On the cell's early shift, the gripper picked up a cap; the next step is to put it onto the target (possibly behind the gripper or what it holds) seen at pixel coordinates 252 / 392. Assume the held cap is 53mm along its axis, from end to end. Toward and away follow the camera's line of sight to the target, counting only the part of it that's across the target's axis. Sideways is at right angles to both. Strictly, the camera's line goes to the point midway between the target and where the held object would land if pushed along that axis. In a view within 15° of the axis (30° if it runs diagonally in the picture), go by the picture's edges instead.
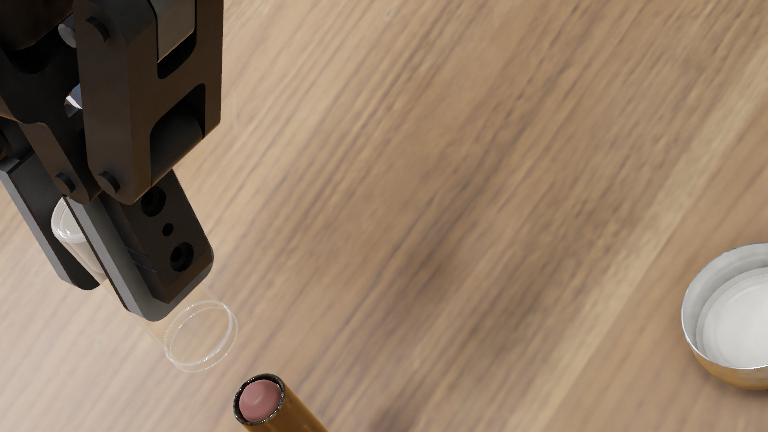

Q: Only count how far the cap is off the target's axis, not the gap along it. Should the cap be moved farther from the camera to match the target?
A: Yes
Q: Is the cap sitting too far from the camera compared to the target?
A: No
